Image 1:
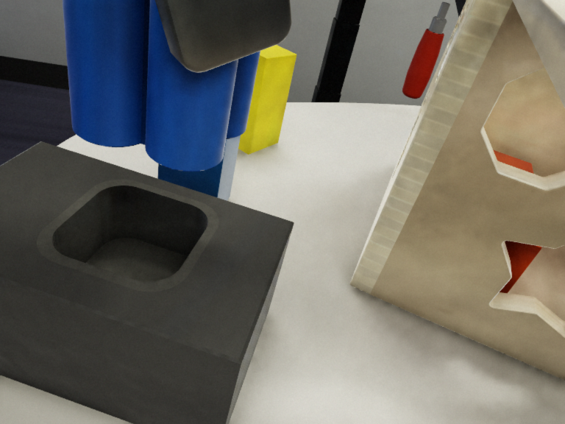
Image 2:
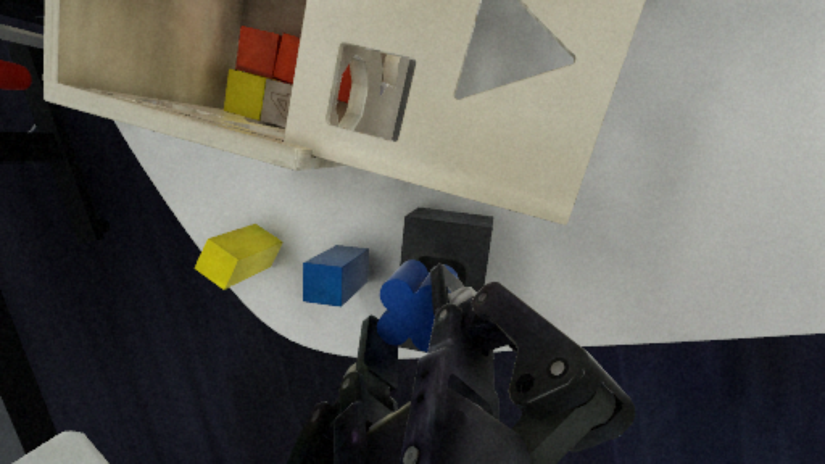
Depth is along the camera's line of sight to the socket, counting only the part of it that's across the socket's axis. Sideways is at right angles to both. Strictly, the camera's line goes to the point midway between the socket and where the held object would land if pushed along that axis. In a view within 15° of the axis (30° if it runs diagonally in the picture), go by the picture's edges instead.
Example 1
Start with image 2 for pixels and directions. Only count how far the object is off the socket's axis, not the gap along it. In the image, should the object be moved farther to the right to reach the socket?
Yes

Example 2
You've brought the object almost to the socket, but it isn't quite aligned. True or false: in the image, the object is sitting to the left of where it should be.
True

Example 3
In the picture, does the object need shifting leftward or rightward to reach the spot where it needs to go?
It needs shifting rightward.

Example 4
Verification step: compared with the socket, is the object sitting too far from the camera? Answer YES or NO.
NO

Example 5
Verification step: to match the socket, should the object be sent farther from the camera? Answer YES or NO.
YES
